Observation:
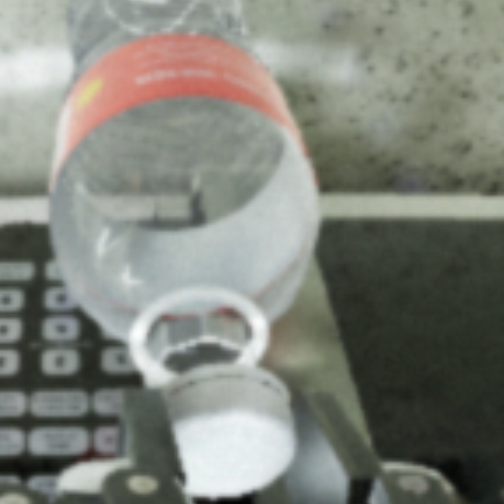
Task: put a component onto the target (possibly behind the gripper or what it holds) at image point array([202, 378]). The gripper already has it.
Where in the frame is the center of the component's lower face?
(219, 410)

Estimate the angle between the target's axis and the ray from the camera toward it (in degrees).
47

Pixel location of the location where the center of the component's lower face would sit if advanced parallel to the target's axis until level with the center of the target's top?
(215, 386)

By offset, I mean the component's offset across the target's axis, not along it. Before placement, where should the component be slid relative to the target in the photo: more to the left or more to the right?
It should be slid more to the left.

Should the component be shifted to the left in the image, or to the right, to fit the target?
It should be shifted to the left.

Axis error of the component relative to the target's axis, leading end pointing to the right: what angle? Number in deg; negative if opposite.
0
